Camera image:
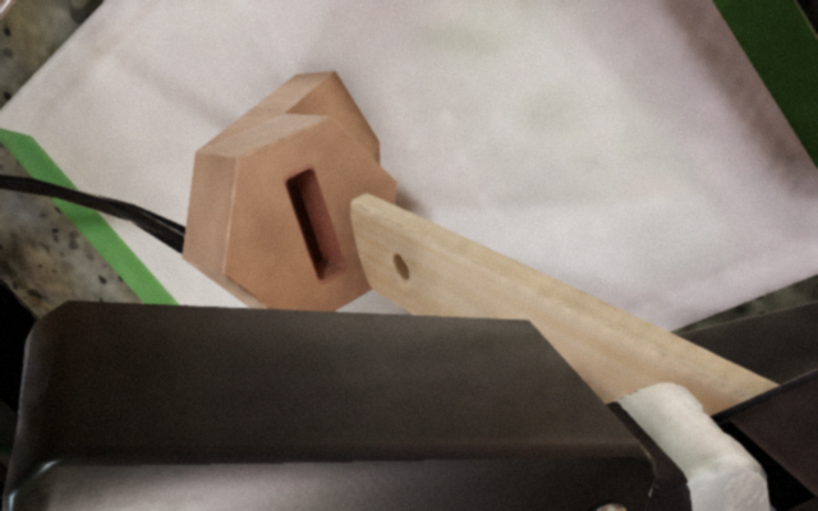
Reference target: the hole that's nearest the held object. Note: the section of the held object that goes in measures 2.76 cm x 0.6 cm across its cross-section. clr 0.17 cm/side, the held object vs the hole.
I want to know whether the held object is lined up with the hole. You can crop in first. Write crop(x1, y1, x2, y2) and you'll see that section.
crop(200, 41, 670, 511)
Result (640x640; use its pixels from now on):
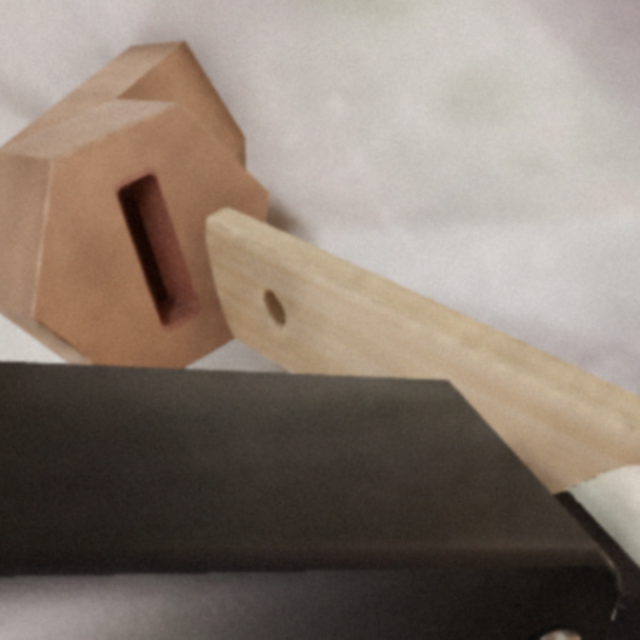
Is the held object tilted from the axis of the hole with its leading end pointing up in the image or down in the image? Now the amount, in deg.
Up, 8°
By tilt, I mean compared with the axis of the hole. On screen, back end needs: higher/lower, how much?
Higher, 8°
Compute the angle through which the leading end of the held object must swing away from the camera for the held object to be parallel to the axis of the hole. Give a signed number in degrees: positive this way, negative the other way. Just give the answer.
-1
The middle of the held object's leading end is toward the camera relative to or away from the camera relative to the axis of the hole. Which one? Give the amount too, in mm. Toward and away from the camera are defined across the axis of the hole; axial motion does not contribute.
Away, 6.7 mm
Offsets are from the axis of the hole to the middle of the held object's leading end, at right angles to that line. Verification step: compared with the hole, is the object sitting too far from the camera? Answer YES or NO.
YES
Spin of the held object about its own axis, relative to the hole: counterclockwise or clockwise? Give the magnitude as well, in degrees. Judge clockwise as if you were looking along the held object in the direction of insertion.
Clockwise, 1°
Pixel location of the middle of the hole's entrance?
(158, 251)
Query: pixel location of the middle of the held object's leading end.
(223, 270)
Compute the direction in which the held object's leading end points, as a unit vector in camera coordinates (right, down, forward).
[-0.55, -0.28, 0.78]
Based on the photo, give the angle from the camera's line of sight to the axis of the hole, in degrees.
32°
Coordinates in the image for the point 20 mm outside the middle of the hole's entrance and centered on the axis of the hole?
(214, 264)
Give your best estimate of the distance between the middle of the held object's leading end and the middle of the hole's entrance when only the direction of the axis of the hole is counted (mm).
14.0 mm
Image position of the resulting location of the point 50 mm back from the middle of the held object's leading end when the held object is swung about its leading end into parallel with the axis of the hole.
(396, 312)
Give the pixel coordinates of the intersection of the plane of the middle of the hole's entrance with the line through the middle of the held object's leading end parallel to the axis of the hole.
(184, 260)
